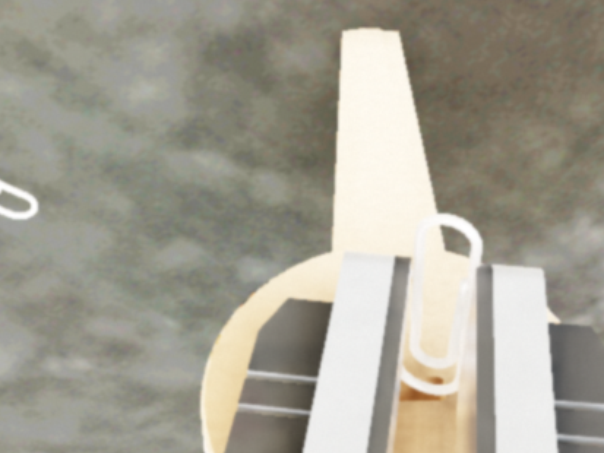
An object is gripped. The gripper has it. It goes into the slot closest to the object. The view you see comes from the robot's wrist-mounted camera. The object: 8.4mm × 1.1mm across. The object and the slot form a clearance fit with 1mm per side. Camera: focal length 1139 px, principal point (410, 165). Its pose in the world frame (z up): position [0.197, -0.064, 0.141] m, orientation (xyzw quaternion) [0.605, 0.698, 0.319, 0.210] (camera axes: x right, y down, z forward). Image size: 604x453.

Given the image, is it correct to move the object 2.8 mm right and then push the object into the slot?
No. That move goes the wrong way. Turn the object 22 degrees counterclockwise, as seen from its tail end. Shift the object 2.8 mm left. Then push it straight in.
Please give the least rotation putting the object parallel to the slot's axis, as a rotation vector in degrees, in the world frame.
[0, 0, -1]
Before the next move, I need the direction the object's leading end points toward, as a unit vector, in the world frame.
[0.99, 0.12, 0.00]
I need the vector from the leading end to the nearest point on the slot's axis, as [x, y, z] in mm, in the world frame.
[0.3, -2.7, -0.9]
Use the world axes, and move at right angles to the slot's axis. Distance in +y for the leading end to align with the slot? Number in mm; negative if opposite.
-2.7
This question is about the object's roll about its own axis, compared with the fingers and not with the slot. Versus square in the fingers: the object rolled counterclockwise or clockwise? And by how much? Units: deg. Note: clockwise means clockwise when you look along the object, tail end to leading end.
13 degrees clockwise
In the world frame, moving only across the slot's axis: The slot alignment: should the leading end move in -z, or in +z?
-z
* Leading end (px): (426, 390)
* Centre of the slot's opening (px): (400, 389)
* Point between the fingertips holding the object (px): (433, 374)
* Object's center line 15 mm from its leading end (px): (435, 308)
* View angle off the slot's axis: 35 degrees
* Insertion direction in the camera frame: [-0.08, 0.71, 0.70]
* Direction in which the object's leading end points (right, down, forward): [-0.06, 0.71, 0.70]
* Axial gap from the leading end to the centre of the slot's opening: 0.8 mm
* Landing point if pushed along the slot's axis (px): (425, 394)
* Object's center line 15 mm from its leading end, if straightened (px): (438, 307)
